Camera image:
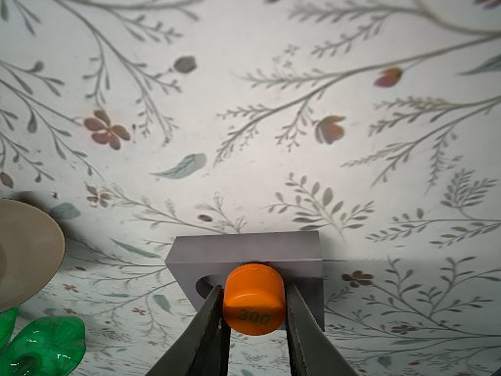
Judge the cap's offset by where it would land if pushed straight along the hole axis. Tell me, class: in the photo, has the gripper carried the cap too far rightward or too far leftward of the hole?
It has carried it too far rightward.
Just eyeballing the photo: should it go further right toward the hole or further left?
It should go further left.
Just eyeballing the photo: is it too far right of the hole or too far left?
It's too far right.
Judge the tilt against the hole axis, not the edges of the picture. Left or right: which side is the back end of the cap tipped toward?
Right
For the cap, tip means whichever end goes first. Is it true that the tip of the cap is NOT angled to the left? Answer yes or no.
no
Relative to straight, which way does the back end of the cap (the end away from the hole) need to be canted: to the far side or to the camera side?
Far side
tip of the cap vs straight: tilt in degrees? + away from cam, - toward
+14.1°
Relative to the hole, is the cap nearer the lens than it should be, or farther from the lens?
Nearer
